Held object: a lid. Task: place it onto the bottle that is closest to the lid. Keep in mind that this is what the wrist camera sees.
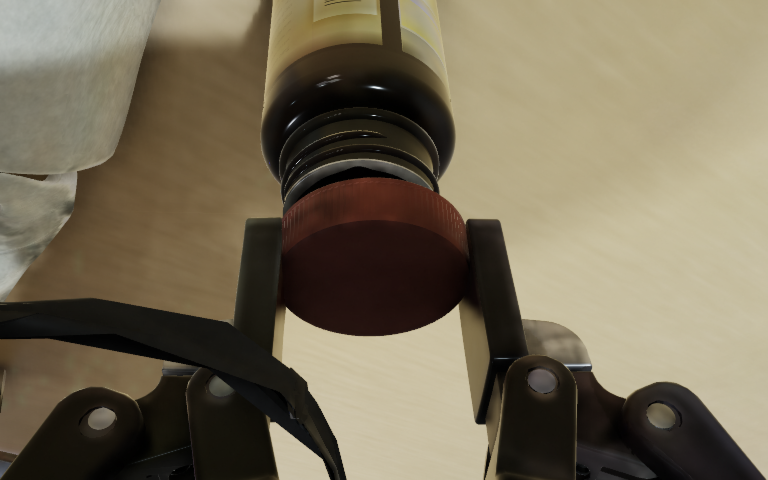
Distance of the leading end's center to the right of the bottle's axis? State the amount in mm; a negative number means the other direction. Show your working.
Leading end at [371, 243], bottle at [360, 216]
Gap along the axis ≈ 9.2 mm
Pushed straight on, it lands at [370, 212]
Its miss has a component of 9.7 px to the right
Scale that way ≈ 4.48 px/mm
Offset = 9.7 / 4.48 = 2.2 mm
Final answer: 2.2

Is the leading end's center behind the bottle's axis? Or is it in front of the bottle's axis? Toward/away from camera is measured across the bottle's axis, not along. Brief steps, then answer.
Leading end at [371, 243], bottle at [360, 216]
Gap along the axis ≈ 9.2 mm
Pushed straight on, it lands at [370, 212]
Its miss has a component of 4.5 px toward the viewer
Scale that way ≈ 2.97 px/mm
Offset = 4.5 / 2.97 = 1.5 mm
Final answer: In front

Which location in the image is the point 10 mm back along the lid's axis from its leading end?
[372, 281]

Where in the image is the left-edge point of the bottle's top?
[282, 219]

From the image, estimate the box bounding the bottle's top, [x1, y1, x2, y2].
[283, 161, 437, 264]

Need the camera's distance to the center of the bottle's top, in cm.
17.1 cm

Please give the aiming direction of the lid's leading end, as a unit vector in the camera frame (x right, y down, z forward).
[-0.03, -0.77, 0.64]

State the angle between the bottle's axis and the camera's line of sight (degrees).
49

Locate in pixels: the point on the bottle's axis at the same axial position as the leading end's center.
[361, 248]

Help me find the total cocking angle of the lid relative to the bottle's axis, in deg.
0
